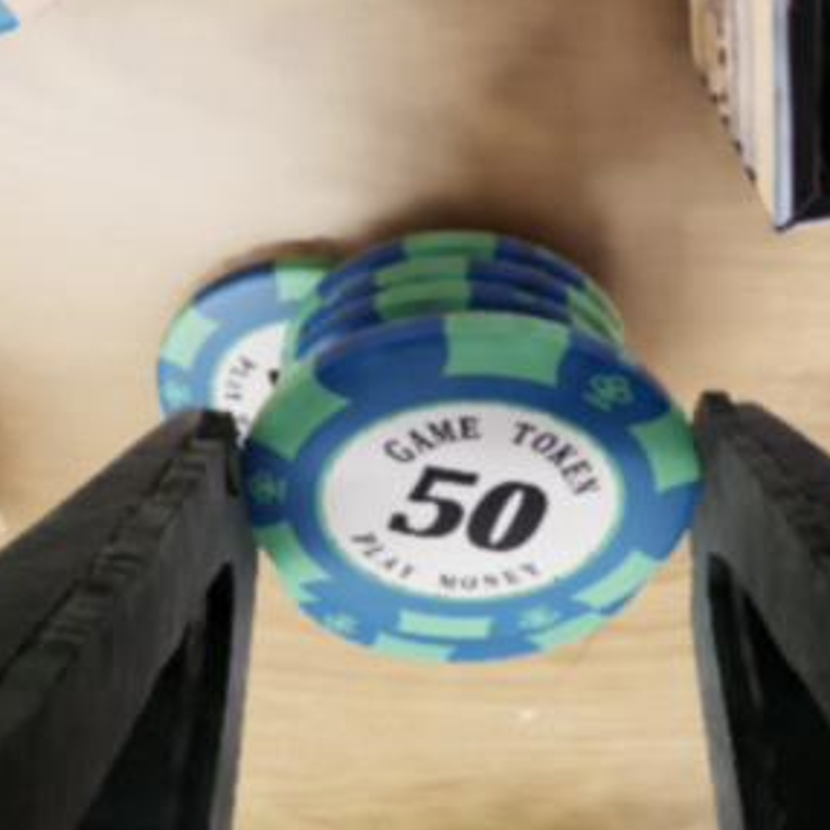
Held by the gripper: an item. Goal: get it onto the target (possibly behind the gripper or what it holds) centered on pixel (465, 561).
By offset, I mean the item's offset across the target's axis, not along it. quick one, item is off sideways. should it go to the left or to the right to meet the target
to the left

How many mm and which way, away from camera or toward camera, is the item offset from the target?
16.5 mm toward the camera.

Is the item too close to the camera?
Yes.

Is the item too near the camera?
Yes
